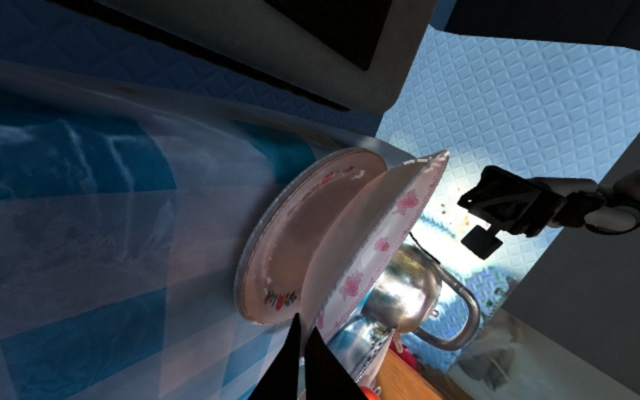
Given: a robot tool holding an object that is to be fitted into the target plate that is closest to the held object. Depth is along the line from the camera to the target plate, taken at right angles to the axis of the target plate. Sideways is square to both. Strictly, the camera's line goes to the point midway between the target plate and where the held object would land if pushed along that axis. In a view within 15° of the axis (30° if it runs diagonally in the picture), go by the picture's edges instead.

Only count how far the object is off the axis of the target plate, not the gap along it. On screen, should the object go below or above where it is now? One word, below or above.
below

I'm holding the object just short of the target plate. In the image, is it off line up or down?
up

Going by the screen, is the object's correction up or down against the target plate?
The correction is down on the screen.

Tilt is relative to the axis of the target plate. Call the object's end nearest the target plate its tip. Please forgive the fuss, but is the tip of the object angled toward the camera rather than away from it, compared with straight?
Yes

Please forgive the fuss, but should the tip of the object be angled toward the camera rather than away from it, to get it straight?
No
